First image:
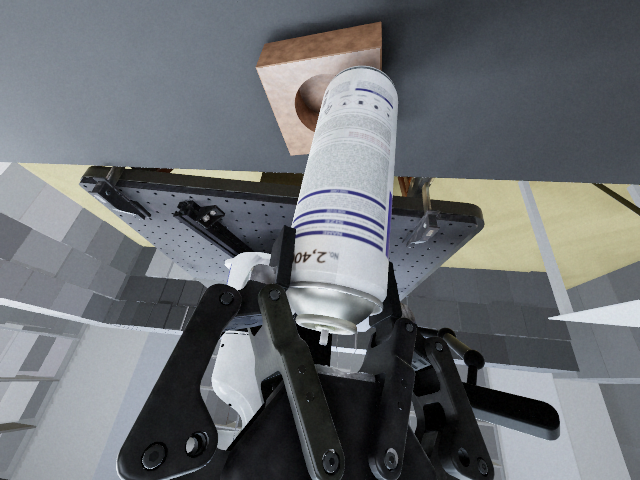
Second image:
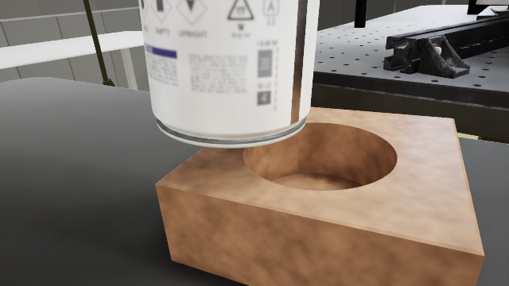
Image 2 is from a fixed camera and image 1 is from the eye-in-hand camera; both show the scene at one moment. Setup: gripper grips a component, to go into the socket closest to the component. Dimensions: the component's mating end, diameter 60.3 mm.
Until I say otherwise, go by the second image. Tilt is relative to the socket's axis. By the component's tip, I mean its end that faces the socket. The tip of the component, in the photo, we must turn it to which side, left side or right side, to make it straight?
right
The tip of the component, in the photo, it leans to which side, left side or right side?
left
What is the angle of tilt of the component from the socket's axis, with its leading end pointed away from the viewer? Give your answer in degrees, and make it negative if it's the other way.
0
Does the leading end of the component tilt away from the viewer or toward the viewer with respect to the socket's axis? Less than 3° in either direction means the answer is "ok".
ok
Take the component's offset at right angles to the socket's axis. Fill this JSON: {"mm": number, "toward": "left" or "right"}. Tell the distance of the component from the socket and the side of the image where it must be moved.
{"mm": 34, "toward": "right"}
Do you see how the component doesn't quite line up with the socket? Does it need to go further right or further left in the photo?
It needs to go further right.
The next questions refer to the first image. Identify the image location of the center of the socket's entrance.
[327, 108]
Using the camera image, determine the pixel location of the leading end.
[360, 101]
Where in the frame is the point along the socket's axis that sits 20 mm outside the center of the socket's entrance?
[325, 122]
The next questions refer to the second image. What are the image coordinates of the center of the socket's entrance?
[317, 149]
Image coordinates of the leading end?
[232, 116]
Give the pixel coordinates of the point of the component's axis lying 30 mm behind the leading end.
[231, 38]
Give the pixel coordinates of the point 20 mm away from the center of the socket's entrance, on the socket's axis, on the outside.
[318, 103]
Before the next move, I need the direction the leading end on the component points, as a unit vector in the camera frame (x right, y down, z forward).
[-0.01, 0.90, 0.43]
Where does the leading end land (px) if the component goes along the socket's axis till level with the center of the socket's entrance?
[235, 152]
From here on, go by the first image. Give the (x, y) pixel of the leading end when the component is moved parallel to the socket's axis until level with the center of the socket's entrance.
[360, 89]
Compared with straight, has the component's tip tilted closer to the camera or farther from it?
Closer to the camera.
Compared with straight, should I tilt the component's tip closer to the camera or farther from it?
Farther from the camera.
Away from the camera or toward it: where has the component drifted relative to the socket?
Toward it
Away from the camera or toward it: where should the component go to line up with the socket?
Away from it
